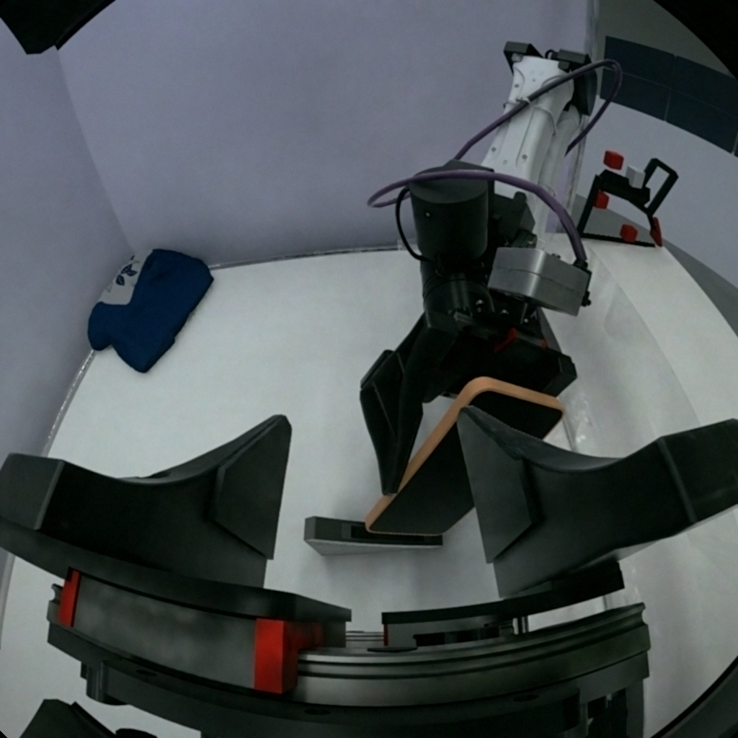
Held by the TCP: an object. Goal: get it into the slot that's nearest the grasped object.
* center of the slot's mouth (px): [389, 534]
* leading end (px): [404, 529]
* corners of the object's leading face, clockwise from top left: [367, 522], [436, 526], [438, 535], [368, 532]
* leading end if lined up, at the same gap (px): [406, 531]
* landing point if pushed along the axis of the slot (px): [387, 532]

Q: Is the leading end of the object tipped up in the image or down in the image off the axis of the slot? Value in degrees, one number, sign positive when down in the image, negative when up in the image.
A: 21

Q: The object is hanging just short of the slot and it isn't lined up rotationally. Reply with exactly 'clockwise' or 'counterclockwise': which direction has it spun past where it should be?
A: clockwise

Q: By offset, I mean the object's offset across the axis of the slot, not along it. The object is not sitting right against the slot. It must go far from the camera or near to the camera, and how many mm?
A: Far from the camera, by 1.9 mm.
